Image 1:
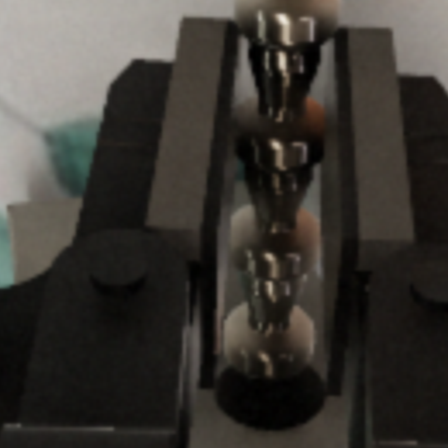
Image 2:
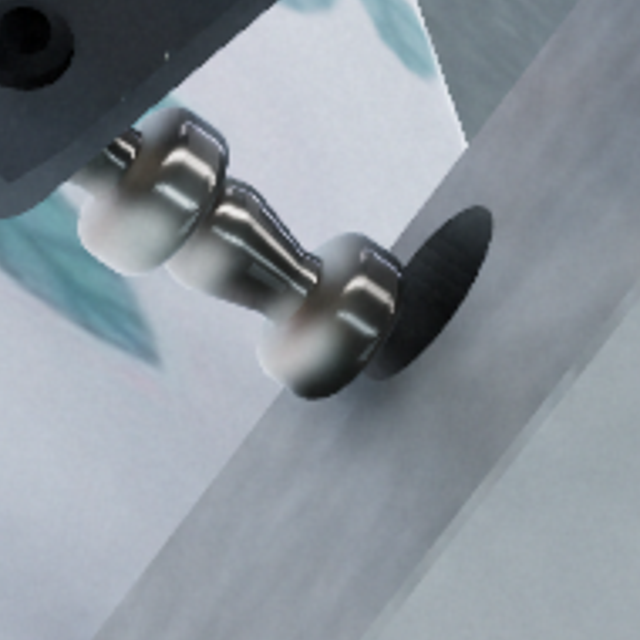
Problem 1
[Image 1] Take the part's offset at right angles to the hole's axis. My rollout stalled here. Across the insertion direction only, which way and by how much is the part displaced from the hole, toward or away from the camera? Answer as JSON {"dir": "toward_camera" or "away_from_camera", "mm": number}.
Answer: {"dir": "away_from_camera", "mm": 5.3}

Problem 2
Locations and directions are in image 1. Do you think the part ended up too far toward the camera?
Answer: No
